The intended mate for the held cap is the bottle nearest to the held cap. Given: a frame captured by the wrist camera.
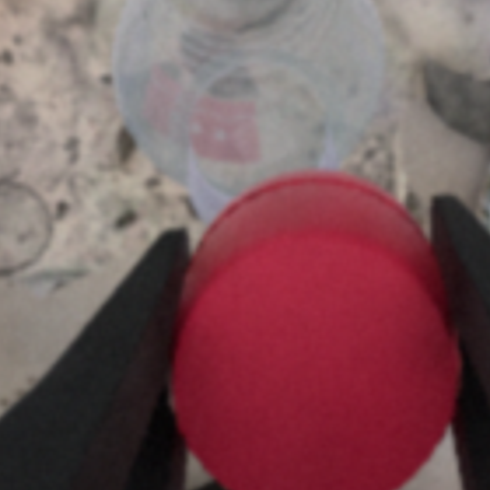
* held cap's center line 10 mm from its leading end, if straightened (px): [324, 347]
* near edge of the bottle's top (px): [252, 102]
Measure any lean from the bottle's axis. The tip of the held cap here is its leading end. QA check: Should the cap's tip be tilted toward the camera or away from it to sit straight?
The tip should be tilted 7.1° toward the camera.
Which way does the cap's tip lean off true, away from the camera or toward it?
Away
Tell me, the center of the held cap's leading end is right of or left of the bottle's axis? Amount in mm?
4 mm right
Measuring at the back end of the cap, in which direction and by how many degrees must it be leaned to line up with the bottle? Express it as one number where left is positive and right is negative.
-5.5°
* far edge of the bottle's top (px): [275, 245]
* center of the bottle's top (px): [264, 175]
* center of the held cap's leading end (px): [314, 294]
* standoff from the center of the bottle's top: 34 mm
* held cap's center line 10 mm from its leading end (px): [314, 338]
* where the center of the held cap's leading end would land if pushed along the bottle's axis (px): [291, 170]
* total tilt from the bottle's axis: 8.9°
